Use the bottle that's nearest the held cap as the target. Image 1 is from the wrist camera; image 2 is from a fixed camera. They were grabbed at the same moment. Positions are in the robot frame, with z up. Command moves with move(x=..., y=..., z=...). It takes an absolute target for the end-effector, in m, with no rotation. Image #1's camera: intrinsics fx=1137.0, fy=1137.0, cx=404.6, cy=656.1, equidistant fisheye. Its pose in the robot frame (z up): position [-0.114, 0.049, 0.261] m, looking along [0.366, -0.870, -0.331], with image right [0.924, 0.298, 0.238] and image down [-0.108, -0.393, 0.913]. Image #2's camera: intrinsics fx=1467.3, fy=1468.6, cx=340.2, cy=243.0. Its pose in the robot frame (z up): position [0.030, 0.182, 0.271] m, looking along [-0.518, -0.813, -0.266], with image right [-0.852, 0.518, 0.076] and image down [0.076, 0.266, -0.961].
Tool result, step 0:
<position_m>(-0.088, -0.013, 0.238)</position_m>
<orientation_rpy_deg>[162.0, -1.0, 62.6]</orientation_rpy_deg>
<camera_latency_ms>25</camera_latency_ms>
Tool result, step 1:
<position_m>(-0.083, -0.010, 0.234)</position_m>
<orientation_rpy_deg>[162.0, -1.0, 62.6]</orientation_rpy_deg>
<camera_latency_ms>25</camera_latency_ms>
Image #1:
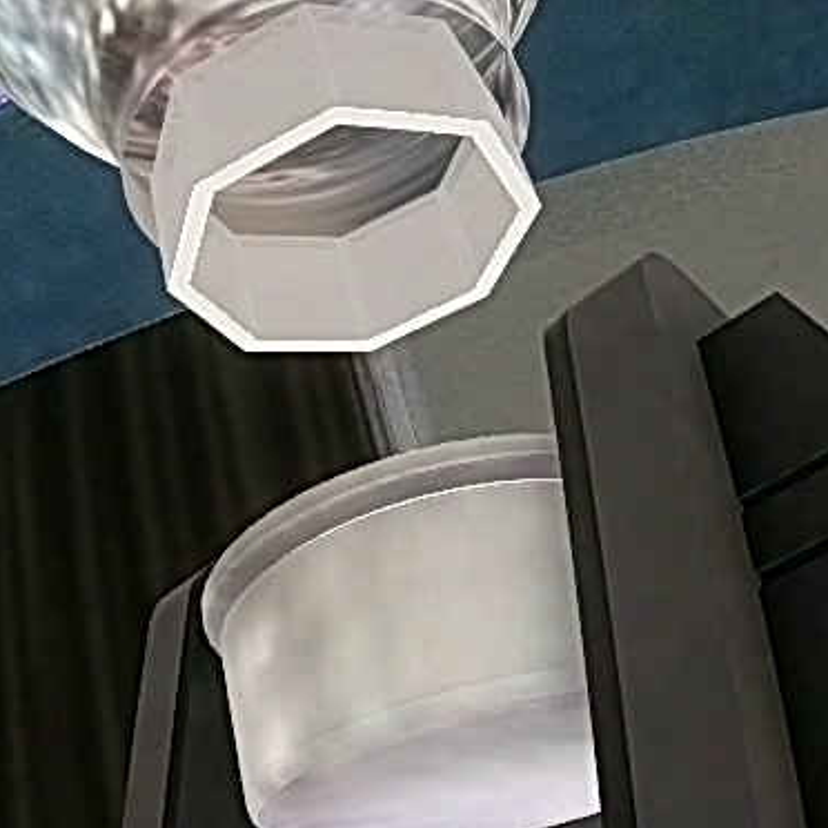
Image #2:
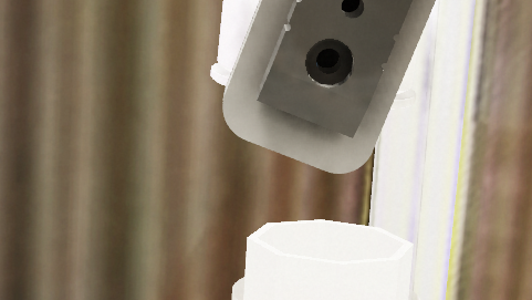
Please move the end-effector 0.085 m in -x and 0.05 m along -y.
move(x=-0.168, y=-0.060, z=0.234)

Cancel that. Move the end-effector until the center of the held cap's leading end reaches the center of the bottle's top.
move(x=-0.086, y=-0.005, z=0.211)

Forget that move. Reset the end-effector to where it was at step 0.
move(x=-0.088, y=-0.013, z=0.238)

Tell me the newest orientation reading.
[162.0, -1.0, 62.6]
